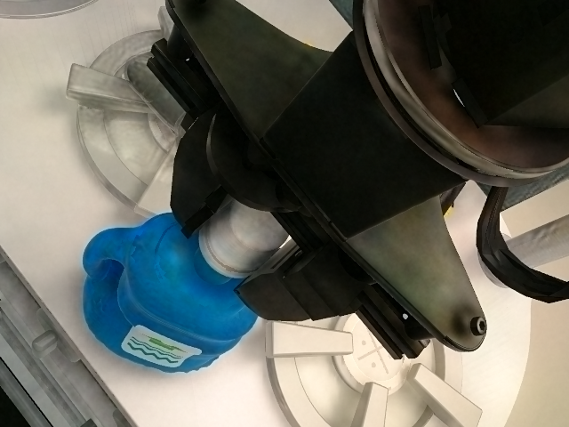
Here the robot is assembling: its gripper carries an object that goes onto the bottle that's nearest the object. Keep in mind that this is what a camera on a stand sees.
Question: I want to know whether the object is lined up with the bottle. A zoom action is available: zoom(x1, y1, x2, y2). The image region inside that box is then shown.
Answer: zoom(180, 170, 310, 300)
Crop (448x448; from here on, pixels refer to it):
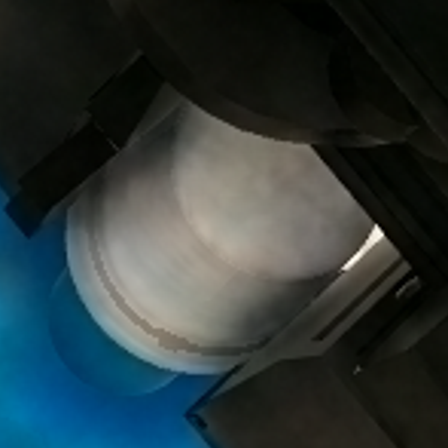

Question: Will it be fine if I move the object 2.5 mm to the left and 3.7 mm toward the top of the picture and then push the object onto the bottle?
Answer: Not yet. That move goes the wrong way. Swing the object's tail end 3 deg toward the top of the picture, pivoting on its leading end. Move the object 2.5 mm to the left and 3.7 mm toward the bottom of the picture. Then push it straight on.

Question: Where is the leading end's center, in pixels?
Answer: (193, 244)

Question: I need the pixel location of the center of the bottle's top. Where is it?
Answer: (161, 283)

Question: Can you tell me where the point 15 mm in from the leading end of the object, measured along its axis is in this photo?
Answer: (245, 199)

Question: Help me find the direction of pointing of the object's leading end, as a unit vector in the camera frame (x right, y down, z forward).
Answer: [-0.39, 0.31, 0.87]

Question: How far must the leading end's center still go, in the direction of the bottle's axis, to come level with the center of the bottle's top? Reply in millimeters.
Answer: 1.7 mm

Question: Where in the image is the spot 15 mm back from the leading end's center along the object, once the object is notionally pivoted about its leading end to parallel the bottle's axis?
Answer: (250, 190)

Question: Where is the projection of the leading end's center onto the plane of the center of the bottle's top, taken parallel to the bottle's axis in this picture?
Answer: (187, 249)
